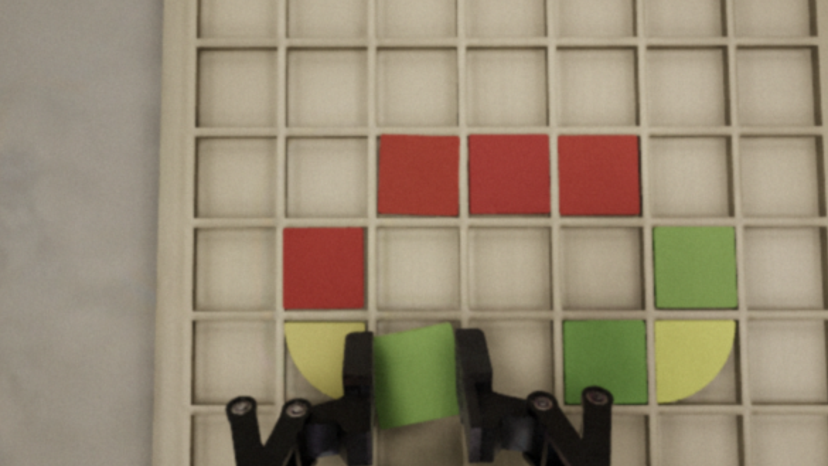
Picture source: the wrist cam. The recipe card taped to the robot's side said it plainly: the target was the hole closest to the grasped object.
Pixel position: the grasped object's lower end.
[415, 373]
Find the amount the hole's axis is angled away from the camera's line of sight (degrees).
9
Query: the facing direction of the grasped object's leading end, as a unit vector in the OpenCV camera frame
[0.01, 0.04, 1.00]
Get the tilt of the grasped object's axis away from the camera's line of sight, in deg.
12
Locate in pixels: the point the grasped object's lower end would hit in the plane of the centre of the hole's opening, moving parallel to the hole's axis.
[413, 365]
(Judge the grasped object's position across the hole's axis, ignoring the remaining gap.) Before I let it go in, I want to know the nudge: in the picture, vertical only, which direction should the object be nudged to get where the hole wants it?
Up
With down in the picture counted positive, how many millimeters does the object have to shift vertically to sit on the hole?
-0.9 mm
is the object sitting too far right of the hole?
no
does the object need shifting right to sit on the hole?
yes
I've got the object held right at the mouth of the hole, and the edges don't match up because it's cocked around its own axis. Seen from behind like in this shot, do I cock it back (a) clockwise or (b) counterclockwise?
a
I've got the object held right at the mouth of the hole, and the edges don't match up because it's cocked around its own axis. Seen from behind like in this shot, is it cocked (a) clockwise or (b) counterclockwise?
b
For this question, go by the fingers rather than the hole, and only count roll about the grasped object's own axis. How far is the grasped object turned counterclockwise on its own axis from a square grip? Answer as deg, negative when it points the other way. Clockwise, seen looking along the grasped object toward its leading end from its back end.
10
